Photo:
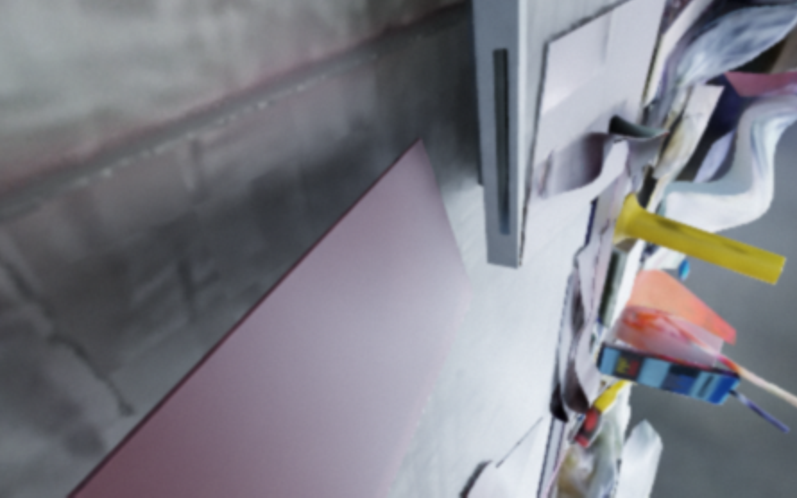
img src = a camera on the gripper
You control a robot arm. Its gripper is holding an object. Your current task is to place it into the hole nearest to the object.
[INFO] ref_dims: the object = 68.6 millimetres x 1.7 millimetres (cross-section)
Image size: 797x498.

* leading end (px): (448, 220)
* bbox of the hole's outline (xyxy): [492, 48, 509, 235]
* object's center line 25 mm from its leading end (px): (419, 266)
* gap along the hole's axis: 6.8 mm
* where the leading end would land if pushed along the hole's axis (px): (451, 207)

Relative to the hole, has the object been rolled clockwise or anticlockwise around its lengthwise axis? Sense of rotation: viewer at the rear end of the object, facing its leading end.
anticlockwise

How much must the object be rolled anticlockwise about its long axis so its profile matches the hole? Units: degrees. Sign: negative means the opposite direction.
-13

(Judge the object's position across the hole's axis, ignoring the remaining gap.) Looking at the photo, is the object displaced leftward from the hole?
Yes

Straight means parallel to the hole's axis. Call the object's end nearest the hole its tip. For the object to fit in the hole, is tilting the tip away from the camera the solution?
No

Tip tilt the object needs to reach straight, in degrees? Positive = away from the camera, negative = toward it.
-4°

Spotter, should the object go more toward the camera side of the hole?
Yes

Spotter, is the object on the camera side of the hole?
No

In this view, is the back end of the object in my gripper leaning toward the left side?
Yes

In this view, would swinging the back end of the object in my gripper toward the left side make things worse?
Yes
